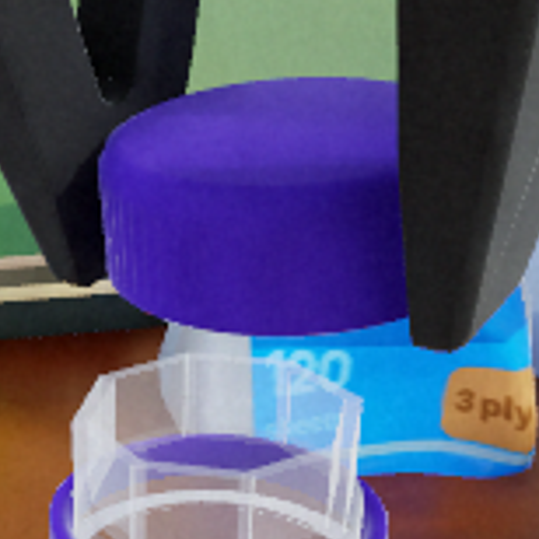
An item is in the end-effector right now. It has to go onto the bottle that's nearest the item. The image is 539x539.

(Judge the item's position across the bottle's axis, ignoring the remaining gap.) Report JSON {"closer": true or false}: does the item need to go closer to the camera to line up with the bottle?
{"closer": true}
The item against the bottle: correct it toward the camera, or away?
toward the camera
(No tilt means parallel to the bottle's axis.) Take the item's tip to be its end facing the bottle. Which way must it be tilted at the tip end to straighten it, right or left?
left
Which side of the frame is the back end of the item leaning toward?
Left
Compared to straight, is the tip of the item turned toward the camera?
No
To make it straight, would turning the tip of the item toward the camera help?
Yes
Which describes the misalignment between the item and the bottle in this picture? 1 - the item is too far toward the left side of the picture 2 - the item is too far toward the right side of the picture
2
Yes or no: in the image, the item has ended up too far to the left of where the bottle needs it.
No
